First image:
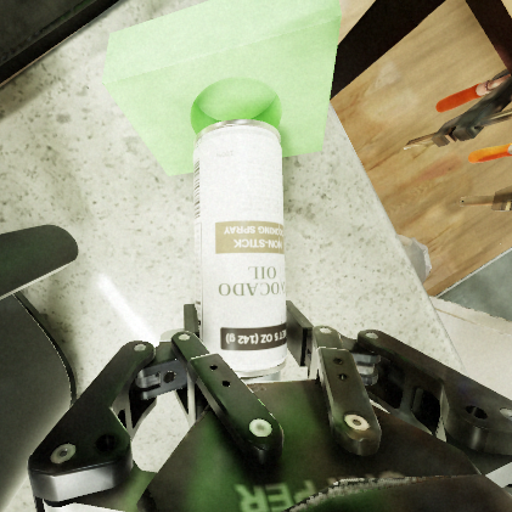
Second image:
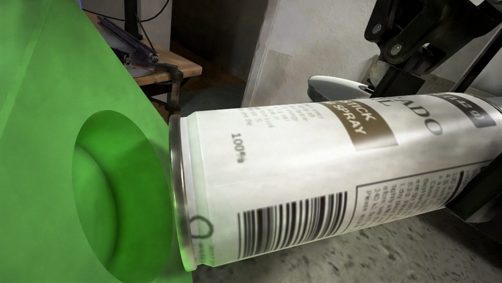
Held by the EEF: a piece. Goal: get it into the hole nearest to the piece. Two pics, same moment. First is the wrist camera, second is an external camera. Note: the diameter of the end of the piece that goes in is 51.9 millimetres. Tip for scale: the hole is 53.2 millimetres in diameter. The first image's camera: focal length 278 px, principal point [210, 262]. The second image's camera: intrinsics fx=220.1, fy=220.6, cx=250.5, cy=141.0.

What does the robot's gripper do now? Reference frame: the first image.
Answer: Tilt the piece's back end 15° closer to the camera, pivoting on its leading end. Move the piece 6 mm closer to the camera. Then guide it straight in.
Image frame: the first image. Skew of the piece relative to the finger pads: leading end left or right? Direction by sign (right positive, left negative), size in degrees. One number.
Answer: 1
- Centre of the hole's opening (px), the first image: [235, 119]
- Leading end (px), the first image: [236, 142]
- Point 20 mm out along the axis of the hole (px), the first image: [236, 147]
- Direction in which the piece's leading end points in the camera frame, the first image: [-0.02, -1.00, 0.04]
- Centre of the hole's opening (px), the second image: [138, 190]
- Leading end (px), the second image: [179, 188]
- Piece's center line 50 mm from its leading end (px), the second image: [308, 168]
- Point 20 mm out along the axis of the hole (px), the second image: [199, 172]
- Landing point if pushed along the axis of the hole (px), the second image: [148, 198]
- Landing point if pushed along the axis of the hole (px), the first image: [236, 127]
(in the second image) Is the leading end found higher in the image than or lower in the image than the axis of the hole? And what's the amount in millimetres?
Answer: Lower, 3 mm
